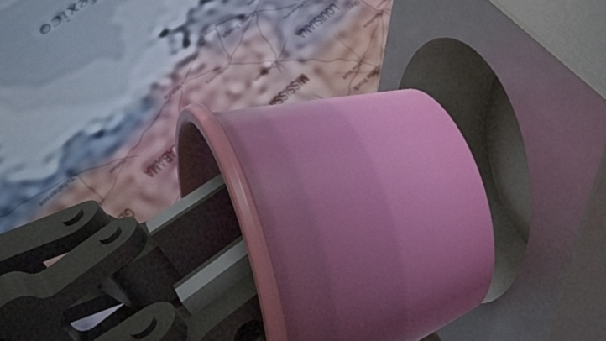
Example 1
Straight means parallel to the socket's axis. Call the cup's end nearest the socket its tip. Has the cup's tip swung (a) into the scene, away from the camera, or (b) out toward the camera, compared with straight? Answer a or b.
b
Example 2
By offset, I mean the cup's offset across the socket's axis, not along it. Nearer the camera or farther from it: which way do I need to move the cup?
Nearer the camera.
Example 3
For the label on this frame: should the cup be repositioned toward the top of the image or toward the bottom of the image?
Top
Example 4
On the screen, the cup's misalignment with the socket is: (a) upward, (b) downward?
(b) downward
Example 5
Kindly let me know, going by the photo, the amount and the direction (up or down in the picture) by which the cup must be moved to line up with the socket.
Up, 6.2 mm
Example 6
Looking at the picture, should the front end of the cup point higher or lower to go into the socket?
lower
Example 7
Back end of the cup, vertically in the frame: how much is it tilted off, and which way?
6°, down
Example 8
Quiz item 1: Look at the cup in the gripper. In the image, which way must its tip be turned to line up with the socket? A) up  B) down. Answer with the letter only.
B
